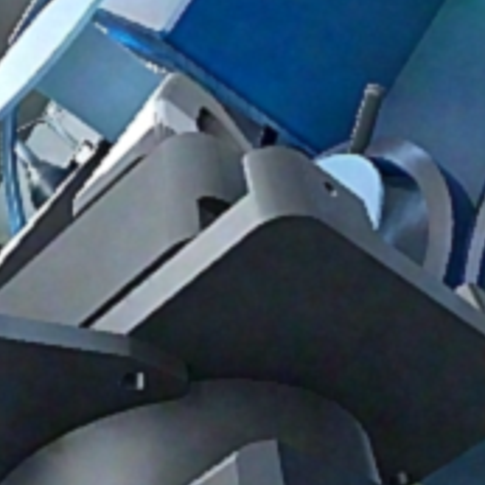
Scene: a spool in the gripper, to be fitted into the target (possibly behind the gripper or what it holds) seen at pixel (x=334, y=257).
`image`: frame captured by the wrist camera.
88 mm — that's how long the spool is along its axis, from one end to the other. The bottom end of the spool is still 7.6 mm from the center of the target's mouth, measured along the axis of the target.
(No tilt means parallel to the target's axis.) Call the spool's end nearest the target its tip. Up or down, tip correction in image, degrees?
Up 5°
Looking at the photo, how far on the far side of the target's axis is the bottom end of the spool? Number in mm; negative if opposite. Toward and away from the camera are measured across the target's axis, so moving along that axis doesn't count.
+5.8
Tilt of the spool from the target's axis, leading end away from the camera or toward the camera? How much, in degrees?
Toward, 9 deg
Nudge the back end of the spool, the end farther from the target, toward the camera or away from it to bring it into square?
Toward the camera
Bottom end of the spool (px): [305, 238]
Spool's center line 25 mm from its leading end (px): [241, 189]
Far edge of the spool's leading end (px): [264, 214]
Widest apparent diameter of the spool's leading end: 201 px
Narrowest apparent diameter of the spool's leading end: 105 px
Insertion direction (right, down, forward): [0.63, 0.48, 0.61]
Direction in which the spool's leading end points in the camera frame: [0.67, 0.58, 0.46]
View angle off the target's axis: 47 deg
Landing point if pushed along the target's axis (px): [322, 249]
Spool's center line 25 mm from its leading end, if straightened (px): [243, 200]
